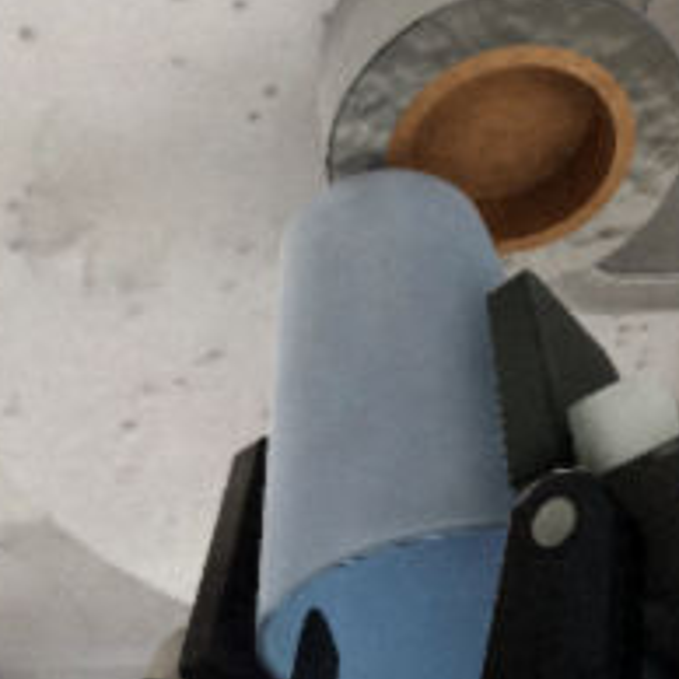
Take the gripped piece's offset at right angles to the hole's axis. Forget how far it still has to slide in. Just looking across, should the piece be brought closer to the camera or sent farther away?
closer
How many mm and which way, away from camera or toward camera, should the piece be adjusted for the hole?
3 mm toward the camera.
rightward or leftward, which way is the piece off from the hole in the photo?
leftward
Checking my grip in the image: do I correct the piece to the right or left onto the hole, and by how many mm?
Right, 28 mm
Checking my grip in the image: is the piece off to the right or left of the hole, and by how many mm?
Left, 28 mm
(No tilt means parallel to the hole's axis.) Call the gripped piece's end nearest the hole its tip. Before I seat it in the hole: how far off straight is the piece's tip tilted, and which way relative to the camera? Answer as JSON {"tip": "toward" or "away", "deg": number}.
{"tip": "toward", "deg": 5}
